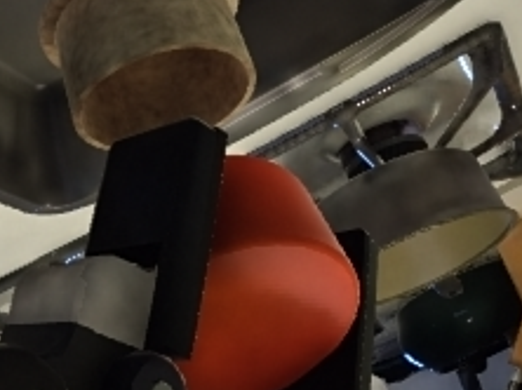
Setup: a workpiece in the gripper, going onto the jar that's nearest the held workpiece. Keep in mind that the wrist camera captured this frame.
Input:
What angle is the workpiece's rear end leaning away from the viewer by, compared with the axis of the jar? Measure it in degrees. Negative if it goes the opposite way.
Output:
-24
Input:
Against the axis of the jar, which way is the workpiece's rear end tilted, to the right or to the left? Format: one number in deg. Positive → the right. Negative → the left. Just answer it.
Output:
4
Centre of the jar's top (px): (166, 103)
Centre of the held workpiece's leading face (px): (204, 247)
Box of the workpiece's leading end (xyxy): [90, 153, 313, 325]
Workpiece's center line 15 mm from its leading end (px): (228, 304)
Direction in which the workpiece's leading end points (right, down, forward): [-0.31, -0.48, 0.82]
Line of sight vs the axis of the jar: 59°
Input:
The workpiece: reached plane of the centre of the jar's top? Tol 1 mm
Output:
No
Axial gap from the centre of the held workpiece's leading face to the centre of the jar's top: 31.1 mm
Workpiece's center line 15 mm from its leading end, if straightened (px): (227, 320)
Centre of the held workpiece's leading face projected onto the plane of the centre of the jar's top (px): (163, 110)
